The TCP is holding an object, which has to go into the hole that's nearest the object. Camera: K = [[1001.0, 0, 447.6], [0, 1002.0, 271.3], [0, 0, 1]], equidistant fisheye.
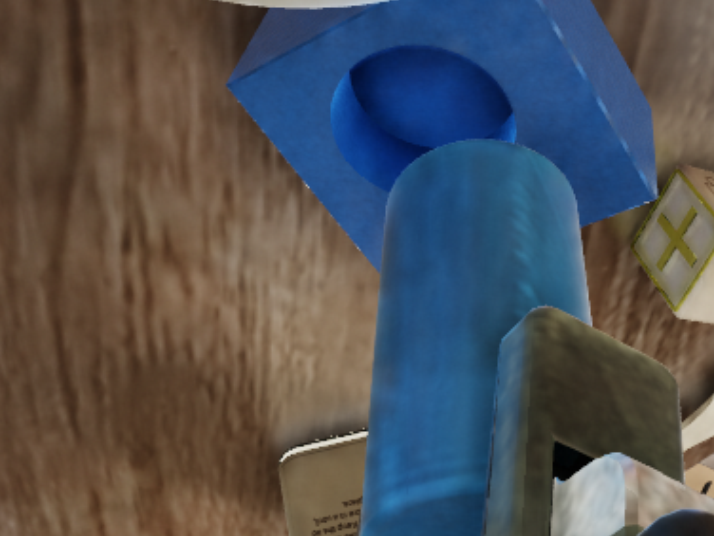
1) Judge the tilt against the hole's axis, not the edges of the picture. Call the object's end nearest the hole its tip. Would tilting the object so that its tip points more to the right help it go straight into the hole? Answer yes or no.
yes
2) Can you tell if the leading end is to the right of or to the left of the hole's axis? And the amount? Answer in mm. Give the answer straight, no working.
12 mm right
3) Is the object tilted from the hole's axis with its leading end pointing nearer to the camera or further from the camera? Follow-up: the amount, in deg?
1° nearer
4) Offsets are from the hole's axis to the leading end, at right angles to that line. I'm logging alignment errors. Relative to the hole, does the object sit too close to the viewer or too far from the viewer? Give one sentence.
It sits too close to the viewer.
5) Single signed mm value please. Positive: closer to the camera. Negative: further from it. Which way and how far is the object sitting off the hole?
2
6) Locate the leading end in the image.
(481, 213)
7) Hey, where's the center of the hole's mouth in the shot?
(421, 126)
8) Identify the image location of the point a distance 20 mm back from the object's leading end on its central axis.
(483, 306)
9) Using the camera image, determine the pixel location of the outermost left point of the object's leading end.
(386, 201)
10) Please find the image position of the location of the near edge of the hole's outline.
(436, 46)
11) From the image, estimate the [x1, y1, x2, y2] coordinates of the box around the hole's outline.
[330, 45, 515, 200]
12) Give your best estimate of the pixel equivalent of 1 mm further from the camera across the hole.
4.7
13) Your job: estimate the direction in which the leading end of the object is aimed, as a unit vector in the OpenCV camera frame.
[0.01, -0.69, 0.72]
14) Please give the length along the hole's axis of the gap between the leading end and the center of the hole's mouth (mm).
23
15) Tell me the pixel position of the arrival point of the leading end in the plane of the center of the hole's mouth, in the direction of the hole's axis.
(494, 129)
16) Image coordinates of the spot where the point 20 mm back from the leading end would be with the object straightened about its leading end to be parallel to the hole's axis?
(467, 303)
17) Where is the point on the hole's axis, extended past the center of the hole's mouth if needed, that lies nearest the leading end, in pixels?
(401, 209)
